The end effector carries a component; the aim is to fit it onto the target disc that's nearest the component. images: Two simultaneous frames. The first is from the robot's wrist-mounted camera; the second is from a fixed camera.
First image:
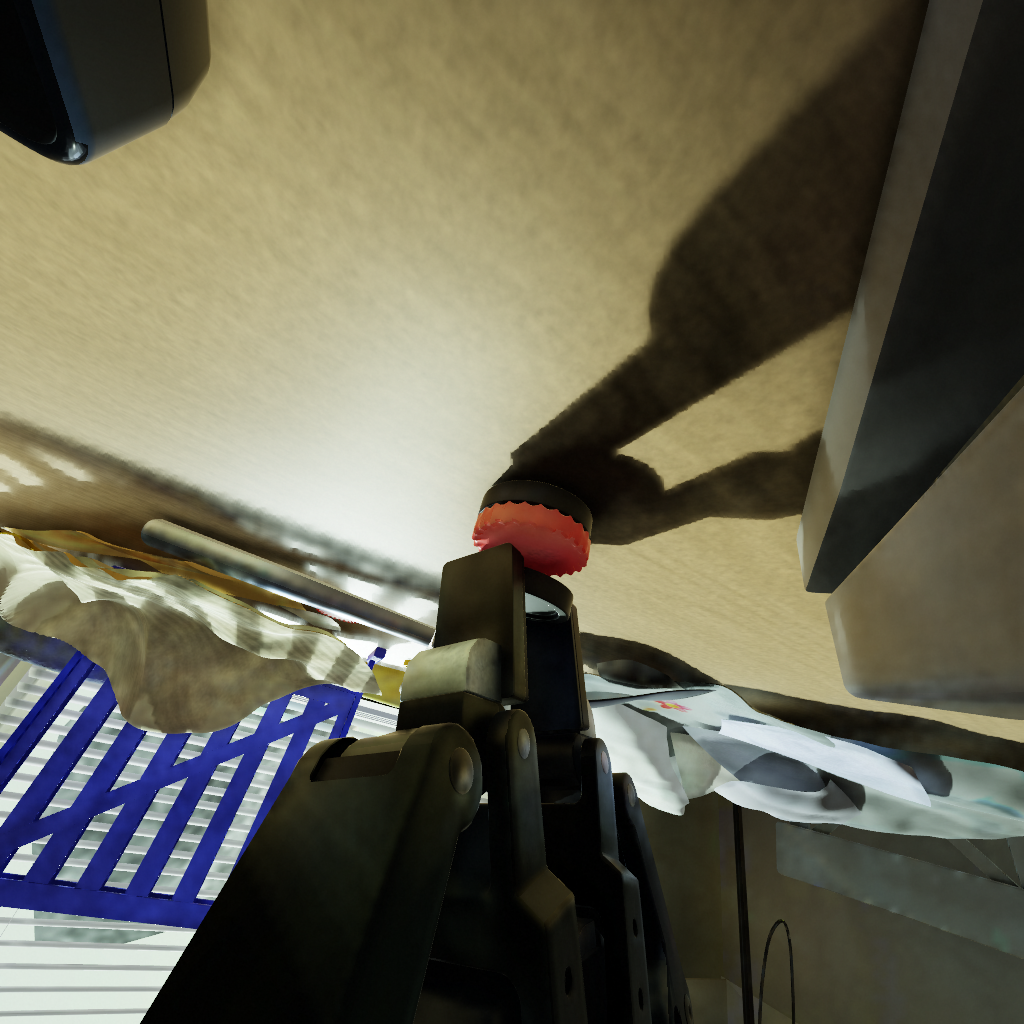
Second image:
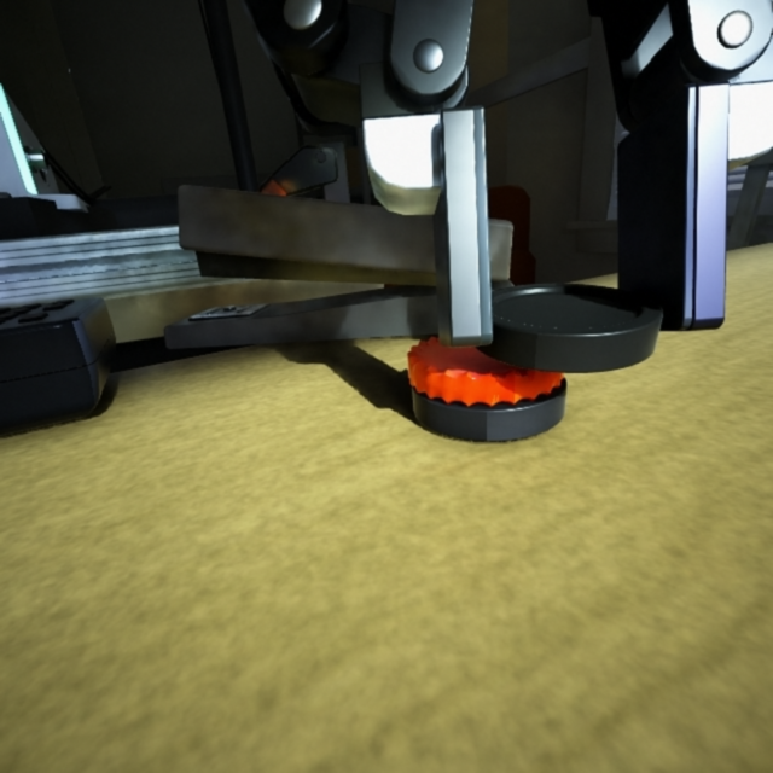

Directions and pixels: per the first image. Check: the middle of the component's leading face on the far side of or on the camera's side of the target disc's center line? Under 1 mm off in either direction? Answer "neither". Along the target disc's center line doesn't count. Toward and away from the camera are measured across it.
far side
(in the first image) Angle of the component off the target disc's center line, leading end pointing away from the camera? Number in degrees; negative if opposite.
-4
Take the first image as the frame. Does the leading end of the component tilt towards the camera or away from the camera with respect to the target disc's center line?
towards
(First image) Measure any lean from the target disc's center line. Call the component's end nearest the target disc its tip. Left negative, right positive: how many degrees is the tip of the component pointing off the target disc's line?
3°
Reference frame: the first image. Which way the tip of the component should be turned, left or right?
It should be turned to the left.
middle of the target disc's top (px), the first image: (528, 553)
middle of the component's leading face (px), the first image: (520, 583)
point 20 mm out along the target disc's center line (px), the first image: (511, 625)
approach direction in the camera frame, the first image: [0.23, -0.84, 0.50]
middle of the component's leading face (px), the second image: (556, 338)
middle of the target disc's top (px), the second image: (483, 347)
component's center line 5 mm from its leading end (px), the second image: (559, 312)
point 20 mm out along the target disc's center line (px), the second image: (482, 248)
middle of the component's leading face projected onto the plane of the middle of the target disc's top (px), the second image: (555, 355)
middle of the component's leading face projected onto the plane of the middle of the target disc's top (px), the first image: (523, 573)
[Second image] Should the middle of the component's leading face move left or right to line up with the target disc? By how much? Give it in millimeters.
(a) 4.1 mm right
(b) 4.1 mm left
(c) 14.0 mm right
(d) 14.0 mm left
d
